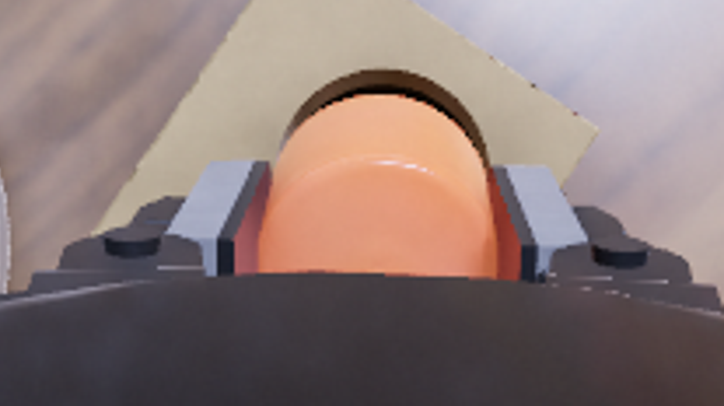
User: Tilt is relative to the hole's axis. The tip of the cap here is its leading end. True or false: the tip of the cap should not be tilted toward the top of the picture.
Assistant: True
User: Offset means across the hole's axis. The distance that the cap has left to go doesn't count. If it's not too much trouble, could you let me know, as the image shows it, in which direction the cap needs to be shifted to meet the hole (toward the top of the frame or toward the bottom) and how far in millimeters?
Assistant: Toward the top of the frame, 3.8 mm
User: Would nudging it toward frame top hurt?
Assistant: No
